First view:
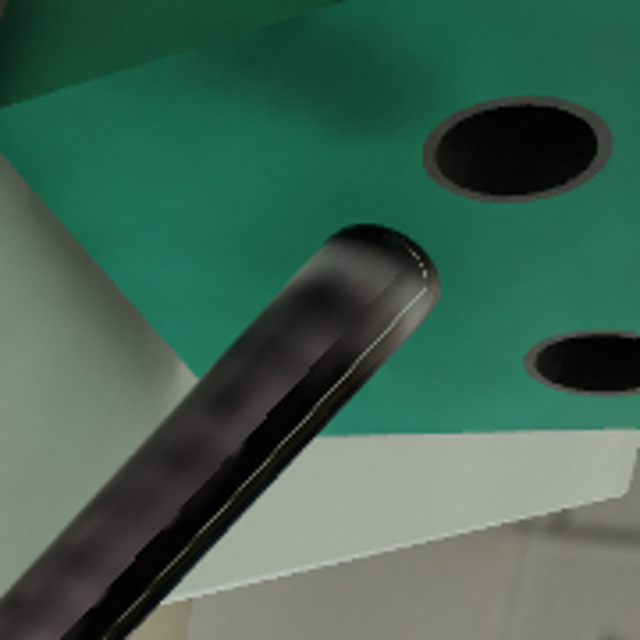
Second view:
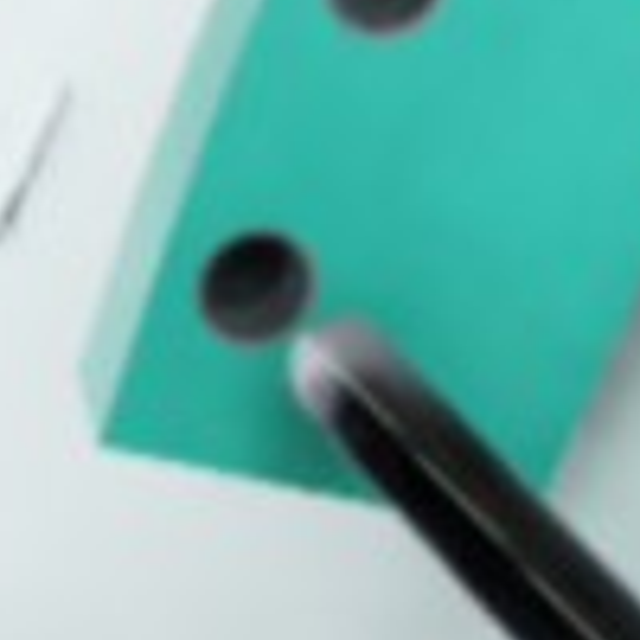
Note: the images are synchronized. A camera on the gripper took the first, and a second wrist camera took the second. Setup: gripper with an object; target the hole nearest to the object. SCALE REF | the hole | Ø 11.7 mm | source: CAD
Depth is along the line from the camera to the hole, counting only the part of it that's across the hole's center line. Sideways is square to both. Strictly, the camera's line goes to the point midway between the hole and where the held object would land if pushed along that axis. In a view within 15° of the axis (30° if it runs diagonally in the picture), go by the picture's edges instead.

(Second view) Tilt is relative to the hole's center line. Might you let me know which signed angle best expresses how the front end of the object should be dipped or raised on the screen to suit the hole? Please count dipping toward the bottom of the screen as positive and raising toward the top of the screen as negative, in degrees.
+20°
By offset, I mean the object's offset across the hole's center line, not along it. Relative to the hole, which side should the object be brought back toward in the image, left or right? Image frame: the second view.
Left
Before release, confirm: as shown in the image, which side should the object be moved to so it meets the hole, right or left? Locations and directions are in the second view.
Left
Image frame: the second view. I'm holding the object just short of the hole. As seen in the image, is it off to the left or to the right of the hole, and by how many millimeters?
To the right, 4.2 mm
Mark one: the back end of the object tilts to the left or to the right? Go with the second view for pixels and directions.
right
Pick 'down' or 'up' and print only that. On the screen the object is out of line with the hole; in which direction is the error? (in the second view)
down
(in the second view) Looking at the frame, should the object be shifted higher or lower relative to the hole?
Higher
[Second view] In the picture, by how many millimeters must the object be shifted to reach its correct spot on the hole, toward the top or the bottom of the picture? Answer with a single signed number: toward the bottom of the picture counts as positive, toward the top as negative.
-4.9 mm
